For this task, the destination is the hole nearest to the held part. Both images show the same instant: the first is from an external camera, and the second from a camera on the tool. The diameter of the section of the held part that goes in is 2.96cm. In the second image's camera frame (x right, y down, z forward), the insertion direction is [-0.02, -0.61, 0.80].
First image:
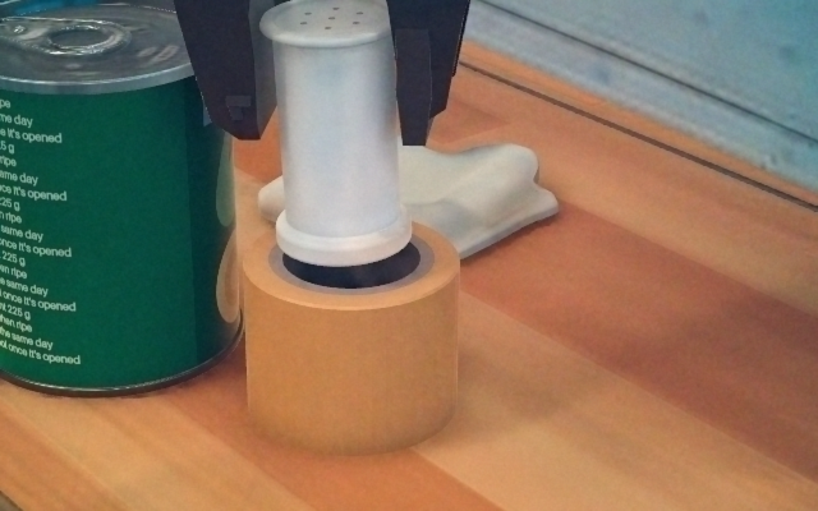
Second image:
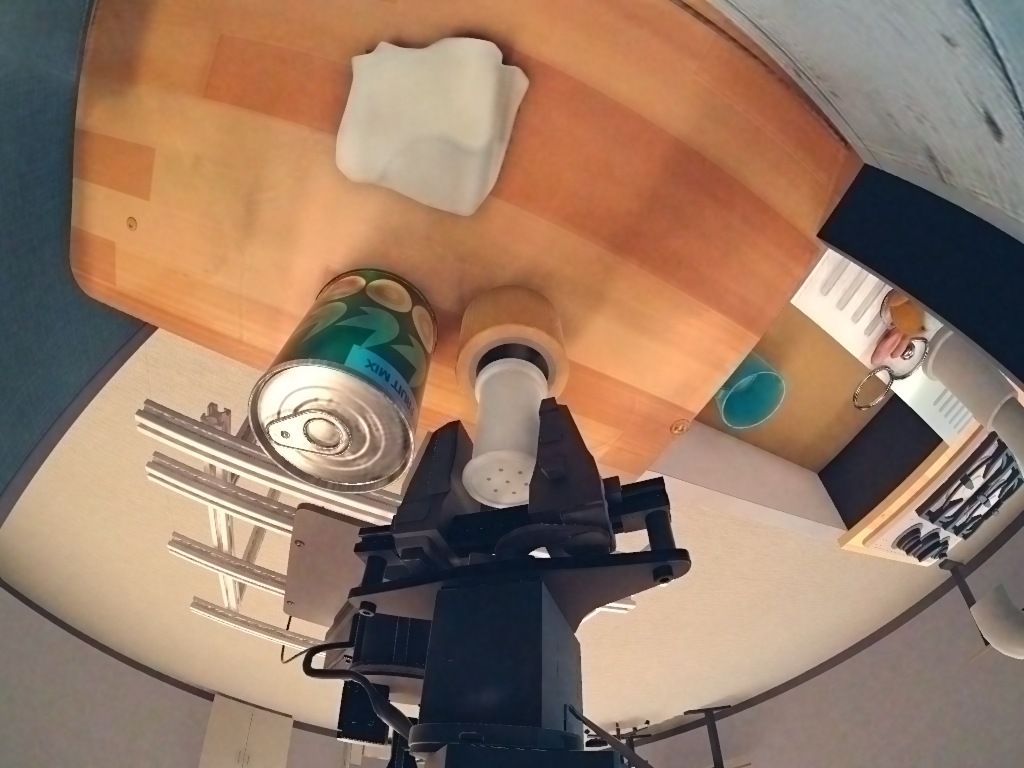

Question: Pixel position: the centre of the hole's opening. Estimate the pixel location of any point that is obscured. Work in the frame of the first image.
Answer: (351, 257)
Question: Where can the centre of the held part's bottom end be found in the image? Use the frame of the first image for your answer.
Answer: (344, 238)
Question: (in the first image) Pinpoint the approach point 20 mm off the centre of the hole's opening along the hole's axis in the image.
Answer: (350, 174)
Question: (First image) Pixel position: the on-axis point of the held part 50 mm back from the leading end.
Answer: (331, 20)
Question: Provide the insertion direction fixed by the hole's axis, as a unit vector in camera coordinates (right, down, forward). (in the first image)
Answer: [-0.01, 0.90, 0.44]
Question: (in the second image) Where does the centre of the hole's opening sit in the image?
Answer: (512, 374)
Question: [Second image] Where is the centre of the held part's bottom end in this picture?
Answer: (511, 386)
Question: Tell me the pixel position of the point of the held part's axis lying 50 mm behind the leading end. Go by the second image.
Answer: (507, 480)
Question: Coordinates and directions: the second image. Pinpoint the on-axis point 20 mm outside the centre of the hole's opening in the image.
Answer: (513, 404)
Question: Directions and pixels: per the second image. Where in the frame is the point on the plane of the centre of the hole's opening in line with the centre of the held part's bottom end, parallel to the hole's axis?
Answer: (511, 378)
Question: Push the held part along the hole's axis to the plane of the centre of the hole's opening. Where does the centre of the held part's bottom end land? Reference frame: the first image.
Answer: (344, 261)
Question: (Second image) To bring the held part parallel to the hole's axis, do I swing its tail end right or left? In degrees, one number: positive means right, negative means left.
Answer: +2
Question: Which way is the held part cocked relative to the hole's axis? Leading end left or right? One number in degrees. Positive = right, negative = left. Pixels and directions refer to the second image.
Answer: +2
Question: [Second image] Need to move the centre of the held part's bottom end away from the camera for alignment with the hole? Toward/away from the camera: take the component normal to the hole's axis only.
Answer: no
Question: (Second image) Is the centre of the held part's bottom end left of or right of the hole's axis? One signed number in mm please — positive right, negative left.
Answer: -0.6
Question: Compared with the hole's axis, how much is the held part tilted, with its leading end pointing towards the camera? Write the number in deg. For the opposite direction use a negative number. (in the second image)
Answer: +1
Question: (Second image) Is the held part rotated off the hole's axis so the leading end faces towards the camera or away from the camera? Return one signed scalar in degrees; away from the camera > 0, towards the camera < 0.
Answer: -1
